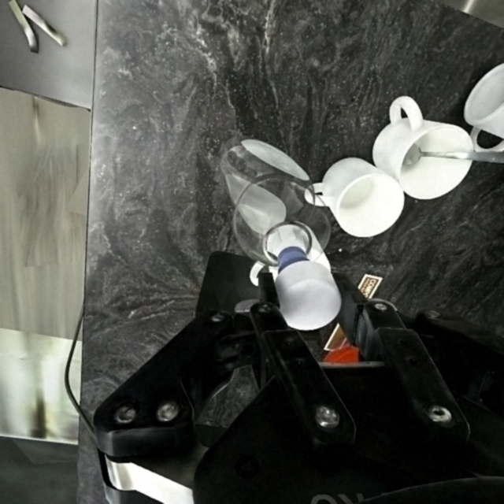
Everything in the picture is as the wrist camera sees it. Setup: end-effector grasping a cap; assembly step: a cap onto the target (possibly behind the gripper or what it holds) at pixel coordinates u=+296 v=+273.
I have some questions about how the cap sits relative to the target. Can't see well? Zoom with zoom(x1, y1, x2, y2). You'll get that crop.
zoom(250, 230, 360, 340)
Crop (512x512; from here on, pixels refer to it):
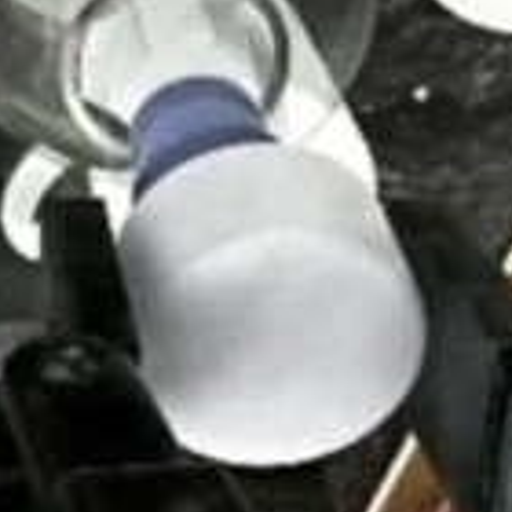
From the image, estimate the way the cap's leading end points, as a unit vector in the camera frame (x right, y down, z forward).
[-0.05, -0.49, 0.87]
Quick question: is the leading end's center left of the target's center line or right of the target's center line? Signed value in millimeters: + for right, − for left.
2
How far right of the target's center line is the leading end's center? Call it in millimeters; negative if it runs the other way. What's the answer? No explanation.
2
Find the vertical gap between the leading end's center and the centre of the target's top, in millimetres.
8
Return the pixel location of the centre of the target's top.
[217, 201]
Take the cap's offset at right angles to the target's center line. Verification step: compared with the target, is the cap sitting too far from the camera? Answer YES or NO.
YES
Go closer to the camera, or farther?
Closer.
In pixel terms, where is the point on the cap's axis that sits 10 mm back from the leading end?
[266, 314]
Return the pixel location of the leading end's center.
[249, 260]
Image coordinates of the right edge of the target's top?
[303, 176]
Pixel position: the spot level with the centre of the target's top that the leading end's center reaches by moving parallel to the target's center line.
[237, 219]
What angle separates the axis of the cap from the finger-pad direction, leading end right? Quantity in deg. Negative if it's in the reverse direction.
-1.1
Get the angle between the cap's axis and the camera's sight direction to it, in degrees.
37.6
